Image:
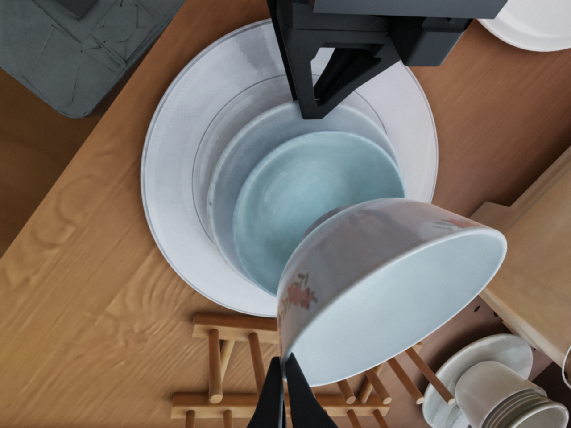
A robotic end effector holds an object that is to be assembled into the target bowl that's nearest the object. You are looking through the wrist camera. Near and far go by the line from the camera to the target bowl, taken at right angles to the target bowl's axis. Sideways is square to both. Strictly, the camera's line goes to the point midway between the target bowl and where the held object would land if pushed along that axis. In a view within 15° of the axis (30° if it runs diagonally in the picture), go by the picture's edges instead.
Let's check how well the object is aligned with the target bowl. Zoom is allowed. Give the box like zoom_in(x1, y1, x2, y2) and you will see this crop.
zoom_in(180, 90, 480, 390)
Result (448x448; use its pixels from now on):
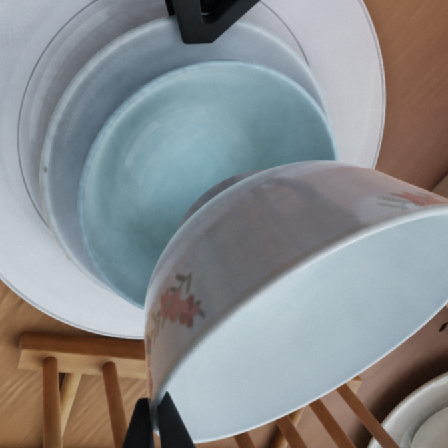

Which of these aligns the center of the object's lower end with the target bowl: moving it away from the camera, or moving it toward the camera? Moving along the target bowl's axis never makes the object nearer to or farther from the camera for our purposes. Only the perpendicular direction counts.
toward

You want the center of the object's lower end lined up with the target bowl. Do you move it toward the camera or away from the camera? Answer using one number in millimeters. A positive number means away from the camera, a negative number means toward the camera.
-5

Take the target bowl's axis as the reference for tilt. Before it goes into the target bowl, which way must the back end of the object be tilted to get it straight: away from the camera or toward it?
The back end must be tilted 22.3° toward the camera.

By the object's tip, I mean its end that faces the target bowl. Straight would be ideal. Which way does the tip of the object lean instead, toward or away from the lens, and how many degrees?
Toward the lens, 22.3°
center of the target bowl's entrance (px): (217, 201)
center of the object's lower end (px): (233, 219)
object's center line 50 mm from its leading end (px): (309, 325)
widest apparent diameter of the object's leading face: 130 px
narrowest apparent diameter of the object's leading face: 73 px
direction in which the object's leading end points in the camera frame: [-0.37, -0.63, 0.68]
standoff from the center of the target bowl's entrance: 12 mm
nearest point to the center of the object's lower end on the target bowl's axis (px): (227, 212)
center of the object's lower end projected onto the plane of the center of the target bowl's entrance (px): (222, 208)
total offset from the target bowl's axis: 5 mm
